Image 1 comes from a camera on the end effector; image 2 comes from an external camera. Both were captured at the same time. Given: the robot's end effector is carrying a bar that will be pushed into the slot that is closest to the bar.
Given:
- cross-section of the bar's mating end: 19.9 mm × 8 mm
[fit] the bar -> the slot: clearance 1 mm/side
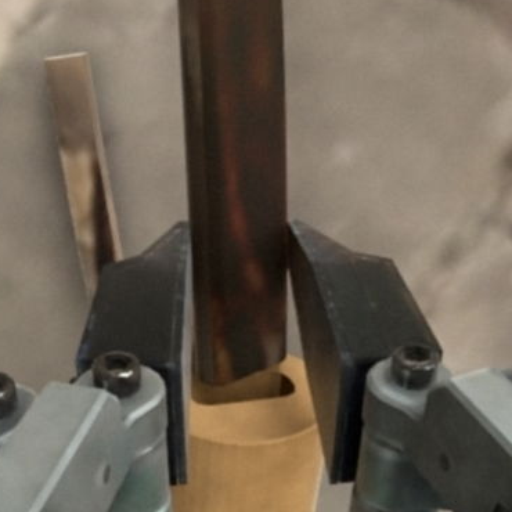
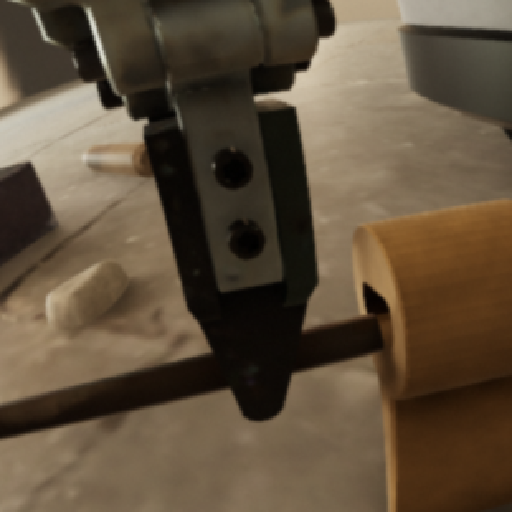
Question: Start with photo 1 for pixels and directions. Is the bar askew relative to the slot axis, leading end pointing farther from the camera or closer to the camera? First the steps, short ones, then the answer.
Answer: Leading end at [242, 366]
50 mm back along its center line: [236, 125]
If it were straight, that would be at [259, 124]
The difference has a component of 1.3 px closer to the camera
At about 1.0 px/mm, that's 1.3 / 1.0 = 1.3 mm
Its tail end leans asin(1.3 / 50) = 1° that way, so its leading end points farther from the camera
So: Farther
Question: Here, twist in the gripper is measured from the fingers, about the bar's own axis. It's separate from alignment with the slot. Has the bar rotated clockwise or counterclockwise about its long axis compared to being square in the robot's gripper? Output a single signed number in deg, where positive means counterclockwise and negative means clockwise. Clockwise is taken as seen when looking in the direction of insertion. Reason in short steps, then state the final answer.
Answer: Across its leading end, its midline runs from [201, 382] to [280, 350]
Square in the fingers, that would run from [193, 367] to [290, 363]
So it's rolled about 34° counterclockwise
So: 34
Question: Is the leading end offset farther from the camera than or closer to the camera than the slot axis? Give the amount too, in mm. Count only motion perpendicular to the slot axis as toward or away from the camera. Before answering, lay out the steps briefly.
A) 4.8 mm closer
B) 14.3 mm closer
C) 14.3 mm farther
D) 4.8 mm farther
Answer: Photo 1: leading end at [242, 366], slot at [241, 388]
Photo 2: leading end at [368, 333], slot at [377, 312]
Let g be the gap along the axis, d the offset away from photo 1's camera, and s the offset to the right in photo 1
s ≈ -0.2 mm
In photo 1 it looks 4.5 mm out along the axis: 0.85 g + 0.53 d = 4.5
In photo 2 it looks 3.9 mm across the axis (down is positive): 0.78 d - 0.62 s = 3.9
Solving: g = 2.3 mm, d = 4.8 mm
So: D
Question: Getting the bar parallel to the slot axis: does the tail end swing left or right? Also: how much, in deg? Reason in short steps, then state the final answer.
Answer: Leading end at [242, 366]
50 mm back along its center line: [236, 125]
If it were straight, that would be at [259, 124]
The difference has a component of 22.7 px left
At about 5.51 px/mm, that's 22.7 / 5.51 = 4.1 mm
Its tail end leans asin(4.1 / 50) = 5° that way, so its leading end points right
So: Right, 5 degrees
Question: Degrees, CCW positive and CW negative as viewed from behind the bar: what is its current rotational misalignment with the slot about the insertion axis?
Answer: 19°
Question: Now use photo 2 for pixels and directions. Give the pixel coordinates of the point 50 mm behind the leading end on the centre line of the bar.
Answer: [145, 387]
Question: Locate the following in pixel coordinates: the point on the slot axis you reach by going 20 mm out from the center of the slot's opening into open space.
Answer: [287, 331]
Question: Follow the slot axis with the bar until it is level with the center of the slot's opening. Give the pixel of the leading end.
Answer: [378, 331]
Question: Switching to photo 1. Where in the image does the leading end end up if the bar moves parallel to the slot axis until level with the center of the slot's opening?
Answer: [241, 375]
